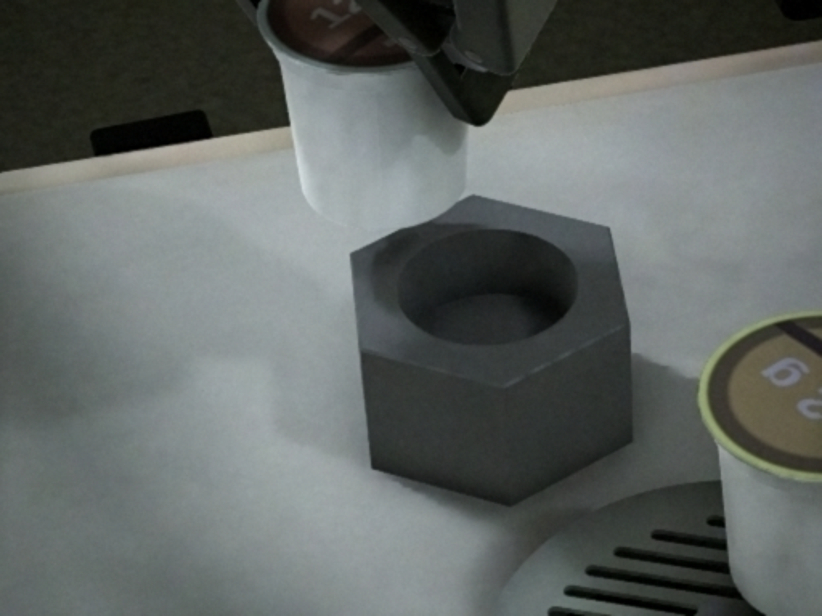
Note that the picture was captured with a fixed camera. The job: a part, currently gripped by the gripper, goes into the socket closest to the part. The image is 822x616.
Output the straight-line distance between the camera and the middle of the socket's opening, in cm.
70.6 cm

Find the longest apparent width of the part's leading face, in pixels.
167 px

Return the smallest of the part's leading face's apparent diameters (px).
98 px

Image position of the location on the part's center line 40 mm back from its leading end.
(374, 29)

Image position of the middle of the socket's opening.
(487, 286)

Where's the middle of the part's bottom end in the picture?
(385, 182)

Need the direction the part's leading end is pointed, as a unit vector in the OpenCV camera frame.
[0.05, 0.78, 0.62]

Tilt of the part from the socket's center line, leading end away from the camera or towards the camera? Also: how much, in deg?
towards, 1.2°

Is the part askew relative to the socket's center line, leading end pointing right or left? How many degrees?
left, 0.7°

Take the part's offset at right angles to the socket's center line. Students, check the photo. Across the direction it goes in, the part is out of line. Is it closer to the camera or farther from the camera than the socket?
Farther

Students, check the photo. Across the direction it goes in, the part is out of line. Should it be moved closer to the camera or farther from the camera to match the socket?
Closer

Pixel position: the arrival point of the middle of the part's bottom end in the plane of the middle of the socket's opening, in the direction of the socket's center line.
(390, 248)

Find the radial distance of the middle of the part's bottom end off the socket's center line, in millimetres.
25.5 mm
